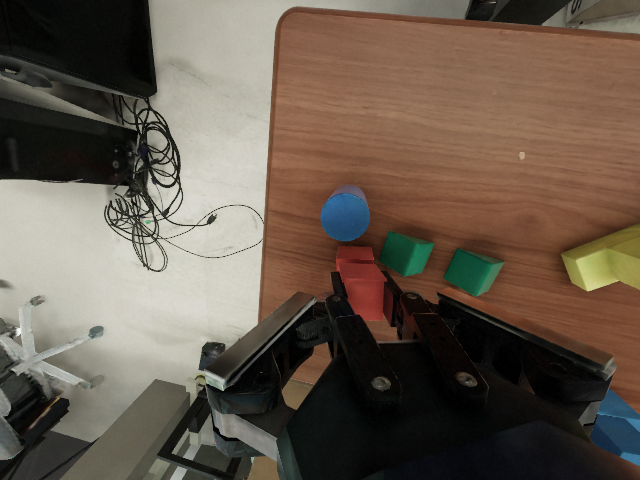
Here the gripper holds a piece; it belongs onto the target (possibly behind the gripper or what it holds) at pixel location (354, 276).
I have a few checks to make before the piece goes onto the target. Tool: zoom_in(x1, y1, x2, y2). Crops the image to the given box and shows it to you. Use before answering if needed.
zoom_in(320, 240, 420, 340)
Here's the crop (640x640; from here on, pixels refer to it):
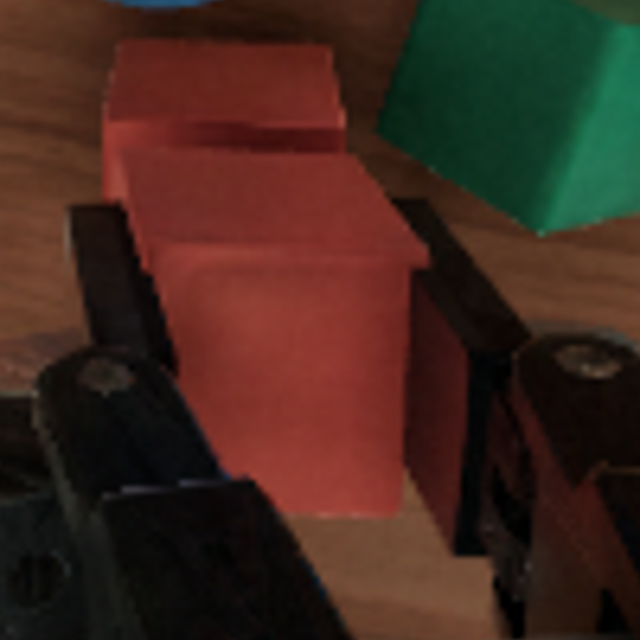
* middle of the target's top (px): x=219, y=233

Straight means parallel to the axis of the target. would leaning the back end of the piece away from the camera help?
yes

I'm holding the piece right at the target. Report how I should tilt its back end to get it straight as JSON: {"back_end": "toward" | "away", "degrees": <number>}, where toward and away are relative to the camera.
{"back_end": "away", "degrees": 5}

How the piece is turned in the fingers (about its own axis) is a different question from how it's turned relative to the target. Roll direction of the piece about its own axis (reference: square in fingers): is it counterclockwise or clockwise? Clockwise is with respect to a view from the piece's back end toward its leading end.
clockwise
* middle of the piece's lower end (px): x=224, y=266
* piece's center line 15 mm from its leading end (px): x=248, y=320

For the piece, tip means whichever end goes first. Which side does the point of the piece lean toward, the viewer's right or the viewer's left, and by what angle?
The viewer's left, 10°
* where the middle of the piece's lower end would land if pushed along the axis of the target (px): x=225, y=243

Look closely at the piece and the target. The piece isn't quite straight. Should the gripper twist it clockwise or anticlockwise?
anticlockwise

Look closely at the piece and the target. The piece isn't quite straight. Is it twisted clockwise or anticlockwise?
clockwise

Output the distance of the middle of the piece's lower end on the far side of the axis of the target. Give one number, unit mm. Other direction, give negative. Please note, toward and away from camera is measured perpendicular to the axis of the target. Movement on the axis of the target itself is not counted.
+1.4
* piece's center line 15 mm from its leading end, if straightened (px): x=223, y=330
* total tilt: 11°
